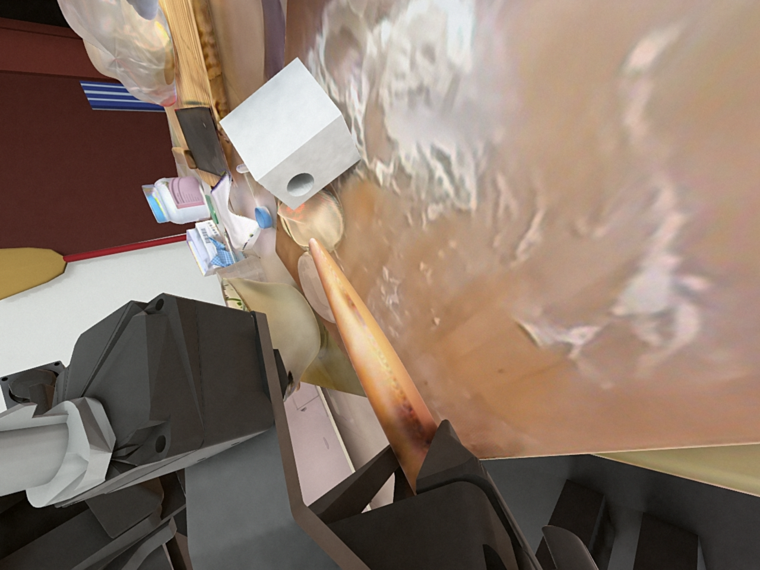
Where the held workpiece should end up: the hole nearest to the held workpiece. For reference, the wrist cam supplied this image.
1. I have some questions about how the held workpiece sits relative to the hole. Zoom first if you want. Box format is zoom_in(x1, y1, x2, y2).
zoom_in(200, 90, 430, 320)
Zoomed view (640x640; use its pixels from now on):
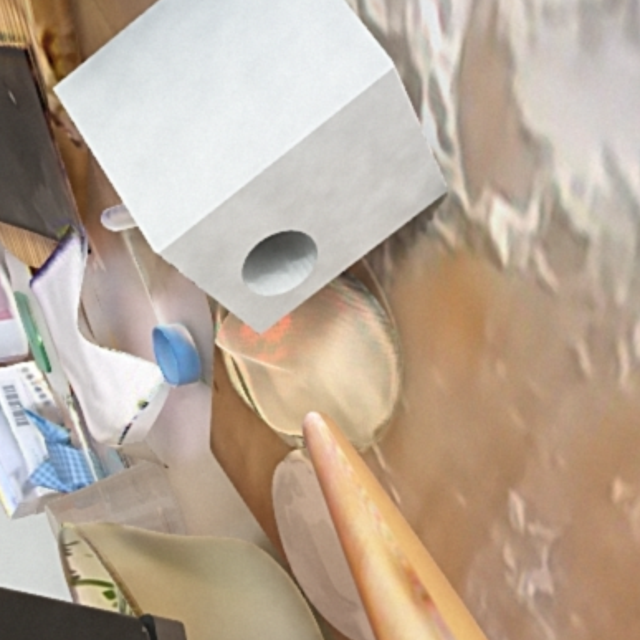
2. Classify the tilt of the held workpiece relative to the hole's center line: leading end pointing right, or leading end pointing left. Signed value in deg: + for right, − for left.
5.5
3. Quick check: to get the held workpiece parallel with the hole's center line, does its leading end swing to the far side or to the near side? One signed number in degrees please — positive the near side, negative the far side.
-9.3
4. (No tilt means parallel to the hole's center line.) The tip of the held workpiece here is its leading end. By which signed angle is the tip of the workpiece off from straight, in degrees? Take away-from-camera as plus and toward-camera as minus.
-9.3°
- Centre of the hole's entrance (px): x=280, y=264
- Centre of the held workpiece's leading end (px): x=311, y=414
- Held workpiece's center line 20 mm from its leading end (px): x=357, y=502
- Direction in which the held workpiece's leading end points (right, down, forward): [-0.47, -0.88, 0.07]
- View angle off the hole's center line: 51.0 degrees
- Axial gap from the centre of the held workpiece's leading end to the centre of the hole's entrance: 34.4 mm
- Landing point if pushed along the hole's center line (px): x=230, y=289
